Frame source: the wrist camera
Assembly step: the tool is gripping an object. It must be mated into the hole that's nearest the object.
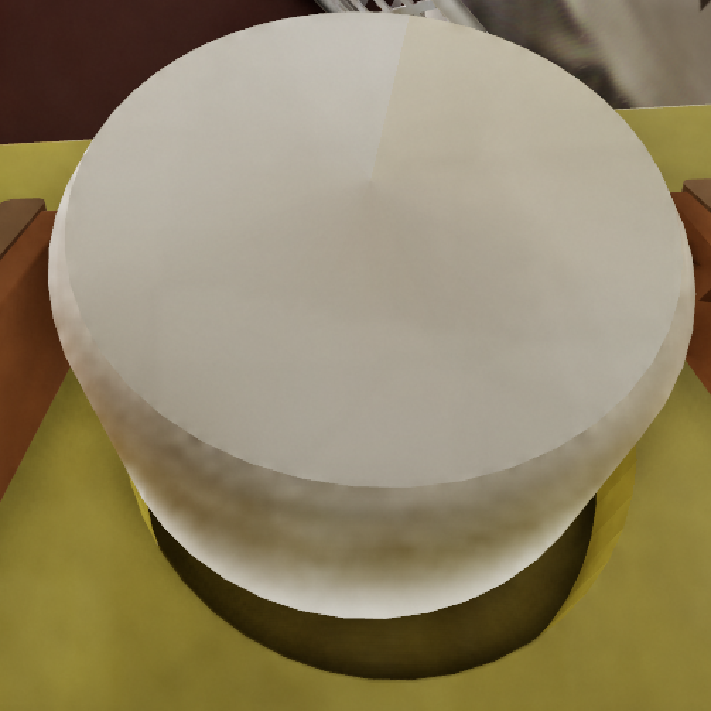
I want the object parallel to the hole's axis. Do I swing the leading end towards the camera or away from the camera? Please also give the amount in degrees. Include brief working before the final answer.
Leading end at (359, 331)
20 mm back along its center line: (369, 206)
If it were straight, that would be at (373, 205)
The difference has a component of 1.8 px towards the camera
At about 9.03 px/mm, that's 1.8 / 9.03 = 0.2 mm
Its tail end leans asin(0.2 / 20) = 1° that way, so its leading end points away from the camera
=> towards, 1°
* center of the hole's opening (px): (378, 373)
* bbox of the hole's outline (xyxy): [122, 189, 636, 679]
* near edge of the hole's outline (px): (339, 675)
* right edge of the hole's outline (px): (634, 416)
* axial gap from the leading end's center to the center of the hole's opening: 8.7 mm
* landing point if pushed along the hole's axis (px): (354, 371)
